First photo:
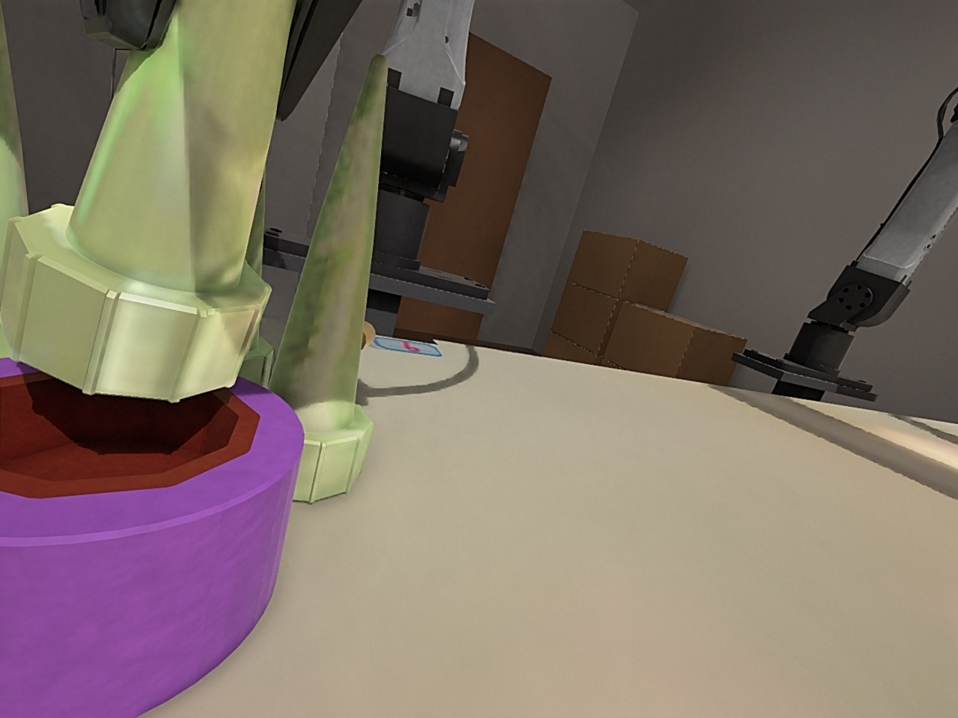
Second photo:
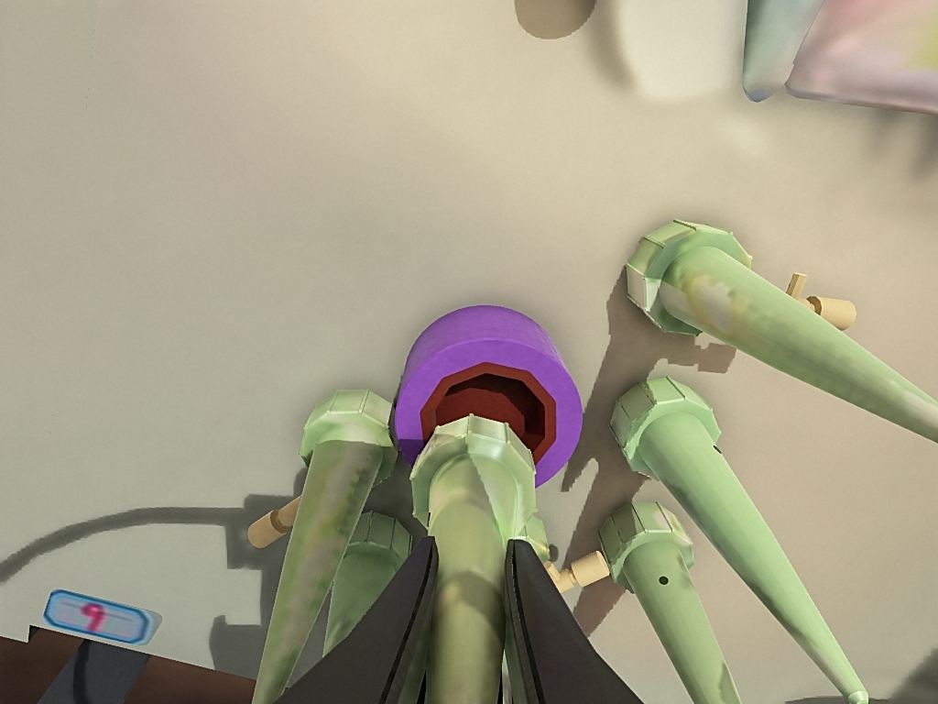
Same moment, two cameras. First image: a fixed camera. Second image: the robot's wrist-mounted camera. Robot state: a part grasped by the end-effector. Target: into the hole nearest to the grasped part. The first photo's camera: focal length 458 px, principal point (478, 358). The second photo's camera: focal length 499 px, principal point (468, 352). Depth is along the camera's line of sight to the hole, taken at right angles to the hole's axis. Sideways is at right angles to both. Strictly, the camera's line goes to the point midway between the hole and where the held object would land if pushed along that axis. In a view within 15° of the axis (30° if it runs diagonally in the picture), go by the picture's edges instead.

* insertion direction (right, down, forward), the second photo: [-0.03, -0.39, 0.92]
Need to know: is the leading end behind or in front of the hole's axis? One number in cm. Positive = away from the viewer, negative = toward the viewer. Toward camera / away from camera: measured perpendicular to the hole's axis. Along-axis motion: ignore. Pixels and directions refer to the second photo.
0.8
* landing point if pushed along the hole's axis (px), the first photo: (132, 391)
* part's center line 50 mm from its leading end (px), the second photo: (469, 581)
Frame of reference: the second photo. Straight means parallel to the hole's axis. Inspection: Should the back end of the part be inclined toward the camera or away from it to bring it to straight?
The back end should be inclined 13.9° away from the camera.
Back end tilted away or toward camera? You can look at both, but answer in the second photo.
toward
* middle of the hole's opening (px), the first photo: (113, 417)
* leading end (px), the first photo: (137, 341)
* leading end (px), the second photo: (475, 470)
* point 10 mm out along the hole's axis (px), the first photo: (119, 354)
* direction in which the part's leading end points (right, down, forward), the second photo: [0.03, -0.16, 0.99]
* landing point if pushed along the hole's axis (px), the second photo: (473, 451)
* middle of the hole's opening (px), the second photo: (489, 426)
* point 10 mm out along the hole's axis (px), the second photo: (491, 445)
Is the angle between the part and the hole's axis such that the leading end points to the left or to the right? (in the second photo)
right
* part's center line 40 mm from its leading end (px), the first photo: (206, 91)
